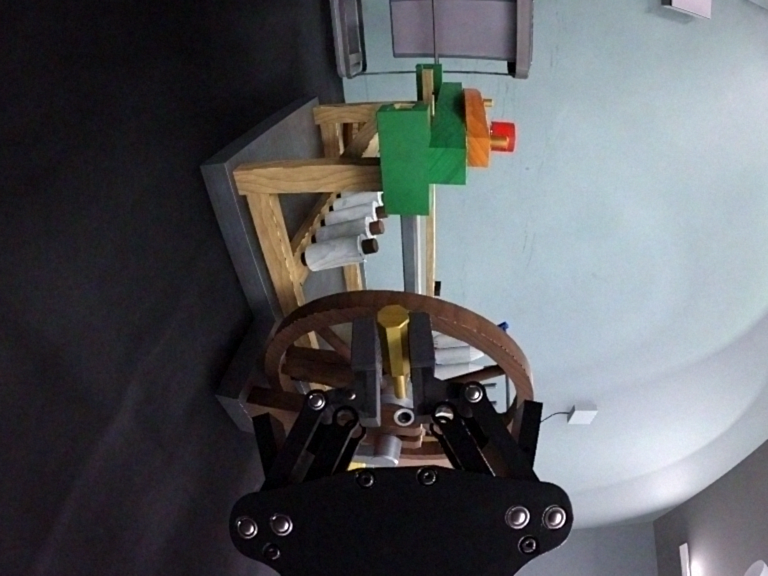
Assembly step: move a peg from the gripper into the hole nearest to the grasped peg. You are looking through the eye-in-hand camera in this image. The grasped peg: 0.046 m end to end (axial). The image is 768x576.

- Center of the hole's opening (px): (404, 417)
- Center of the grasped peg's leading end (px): (400, 395)
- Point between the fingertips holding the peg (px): (392, 325)
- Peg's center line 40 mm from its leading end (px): (394, 328)
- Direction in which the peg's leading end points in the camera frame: [0.09, 0.75, 0.65]
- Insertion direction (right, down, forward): [0.10, 0.76, 0.64]
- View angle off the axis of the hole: 30 degrees

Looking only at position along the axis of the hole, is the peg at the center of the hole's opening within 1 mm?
No
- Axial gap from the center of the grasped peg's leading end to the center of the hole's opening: 2.2 cm
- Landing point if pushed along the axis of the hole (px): (404, 421)

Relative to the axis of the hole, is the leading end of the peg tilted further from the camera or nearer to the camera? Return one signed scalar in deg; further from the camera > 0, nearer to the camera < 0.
1

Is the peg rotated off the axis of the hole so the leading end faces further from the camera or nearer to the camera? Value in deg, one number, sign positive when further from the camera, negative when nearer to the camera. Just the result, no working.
1

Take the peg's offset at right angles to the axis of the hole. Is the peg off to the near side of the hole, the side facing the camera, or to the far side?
near

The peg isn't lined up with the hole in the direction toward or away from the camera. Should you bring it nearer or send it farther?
Farther
